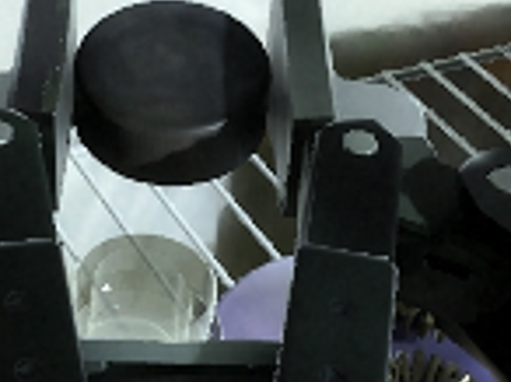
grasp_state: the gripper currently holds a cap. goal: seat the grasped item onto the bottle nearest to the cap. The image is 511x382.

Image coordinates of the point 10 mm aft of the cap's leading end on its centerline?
(172, 67)

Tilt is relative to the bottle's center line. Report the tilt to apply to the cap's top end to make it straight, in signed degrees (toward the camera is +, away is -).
-10°

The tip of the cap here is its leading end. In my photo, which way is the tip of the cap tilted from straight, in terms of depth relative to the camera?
Away from the camera

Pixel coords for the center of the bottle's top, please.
(146, 277)

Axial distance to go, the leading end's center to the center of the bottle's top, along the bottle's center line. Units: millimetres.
33 mm

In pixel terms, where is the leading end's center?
(170, 114)

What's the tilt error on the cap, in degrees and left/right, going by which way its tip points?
4° right

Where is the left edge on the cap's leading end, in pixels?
(74, 104)

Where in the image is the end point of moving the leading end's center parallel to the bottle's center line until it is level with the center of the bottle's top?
(148, 269)

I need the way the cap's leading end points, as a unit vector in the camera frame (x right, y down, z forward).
[-0.04, 0.69, 0.72]

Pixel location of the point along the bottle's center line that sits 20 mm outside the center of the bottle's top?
(159, 187)
